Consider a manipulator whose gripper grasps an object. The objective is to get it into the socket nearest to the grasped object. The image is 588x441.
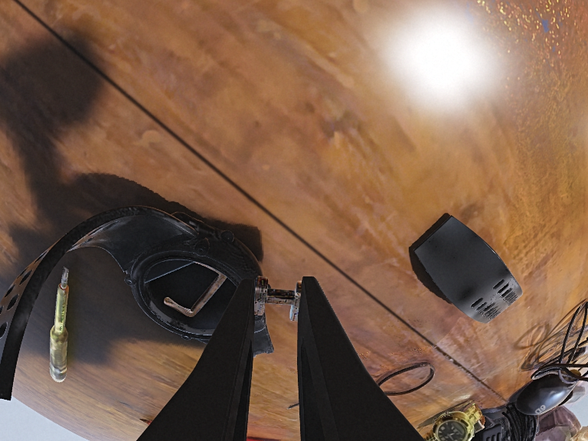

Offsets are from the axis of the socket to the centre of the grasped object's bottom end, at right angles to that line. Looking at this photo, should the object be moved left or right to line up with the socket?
It should be moved left.
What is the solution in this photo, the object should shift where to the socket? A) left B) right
A
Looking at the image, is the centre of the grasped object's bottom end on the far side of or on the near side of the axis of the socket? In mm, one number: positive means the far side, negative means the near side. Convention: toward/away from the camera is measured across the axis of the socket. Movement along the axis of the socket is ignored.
-18.5
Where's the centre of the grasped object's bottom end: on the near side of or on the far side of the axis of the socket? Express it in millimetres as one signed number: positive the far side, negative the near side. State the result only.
-18.5
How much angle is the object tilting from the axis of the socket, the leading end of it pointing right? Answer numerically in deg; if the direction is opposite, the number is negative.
0
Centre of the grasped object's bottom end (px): (279, 295)
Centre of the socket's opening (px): (191, 301)
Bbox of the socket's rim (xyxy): [141, 260, 244, 333]
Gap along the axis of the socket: 7.4 mm
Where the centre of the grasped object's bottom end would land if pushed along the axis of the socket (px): (279, 277)
